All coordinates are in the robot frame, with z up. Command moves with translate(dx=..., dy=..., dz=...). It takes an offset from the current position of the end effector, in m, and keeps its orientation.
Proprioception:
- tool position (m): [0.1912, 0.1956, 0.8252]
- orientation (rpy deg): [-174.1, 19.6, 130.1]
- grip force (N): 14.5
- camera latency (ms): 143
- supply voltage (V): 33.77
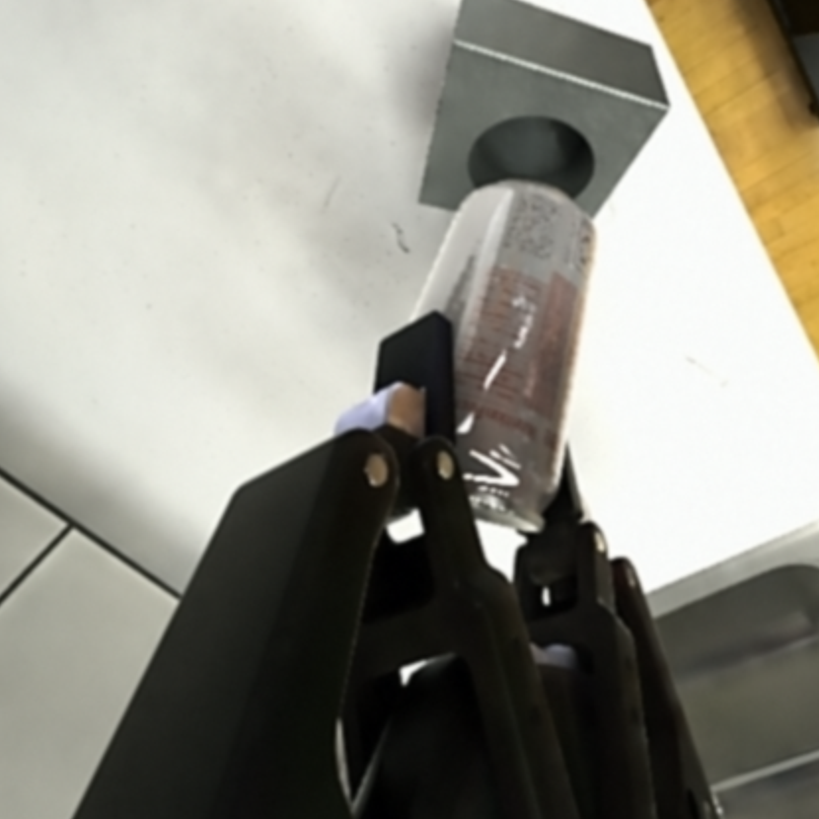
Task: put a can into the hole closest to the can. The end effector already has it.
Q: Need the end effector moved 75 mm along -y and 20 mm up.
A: translate(dx=0.0000, dy=-0.0750, dz=0.0200)
